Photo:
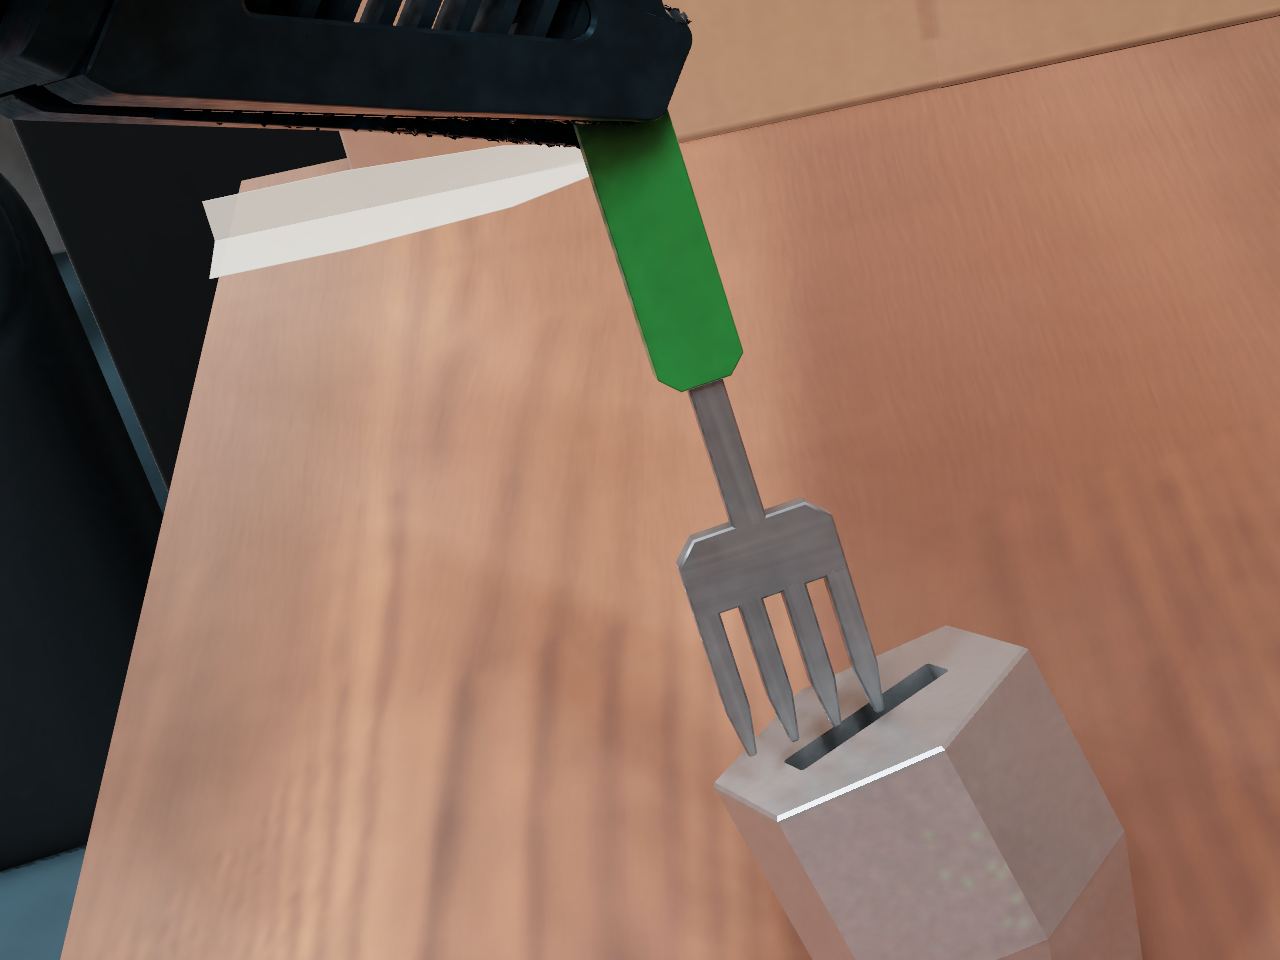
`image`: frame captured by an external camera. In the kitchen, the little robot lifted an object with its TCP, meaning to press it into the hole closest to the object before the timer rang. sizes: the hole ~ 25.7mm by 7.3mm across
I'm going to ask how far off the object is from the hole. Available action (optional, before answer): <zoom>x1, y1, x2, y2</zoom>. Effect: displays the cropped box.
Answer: <zoom>530, 210, 1280, 960</zoom>
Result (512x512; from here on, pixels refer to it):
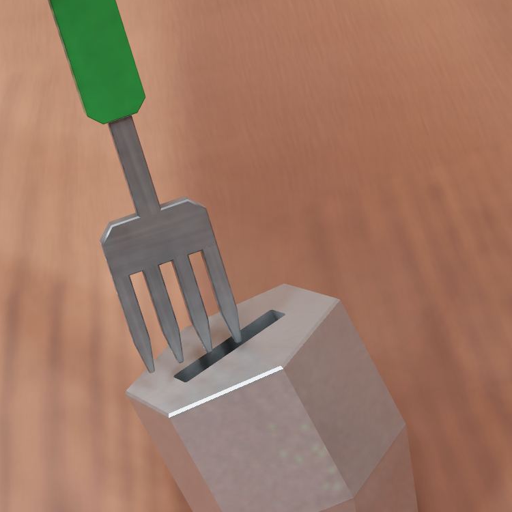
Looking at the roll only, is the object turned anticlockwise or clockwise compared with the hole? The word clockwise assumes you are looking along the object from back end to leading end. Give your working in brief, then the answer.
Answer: Across its leading end, its midline runs from (147, 371) to (241, 339)
Matched to the hole, that would run from (150, 375) to (237, 335)
So it's rolled about 14° clockwise
Answer: Clockwise
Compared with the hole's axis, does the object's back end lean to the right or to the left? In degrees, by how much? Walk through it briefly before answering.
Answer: Leading end at (194, 355)
50 mm back along its center line: (121, 125)
If it were straight, that would be at (76, 144)
The difference has a component of 48.1 px to the right
At about 5.11 px/mm, that's 48.1 / 5.11 = 9.4 mm
Its back end leans asin(9.4 / 50) = 11° that way, so its leading end points to the left
Answer: 11 degrees right
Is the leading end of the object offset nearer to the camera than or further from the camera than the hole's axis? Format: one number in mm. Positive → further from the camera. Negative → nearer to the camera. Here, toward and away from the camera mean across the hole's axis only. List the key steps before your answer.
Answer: Leading end at (194, 355), hole at (229, 345)
Gap along the axis ≈ 2.9 mm
Pushed straight in, it lands at (200, 367)
Its miss has a component of 5.2 px nearer to the camera
Scale that way ≈ 1.71 px/mm
Offset = 5.2 / 1.71 = 3.0 mm
Answer: -3.0
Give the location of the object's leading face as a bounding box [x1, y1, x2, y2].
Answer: [145, 336, 243, 374]
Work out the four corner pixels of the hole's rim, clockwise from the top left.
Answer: (172, 376), (271, 309), (286, 314), (185, 383)
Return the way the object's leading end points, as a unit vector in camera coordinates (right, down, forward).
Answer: [0.30, 0.92, 0.24]
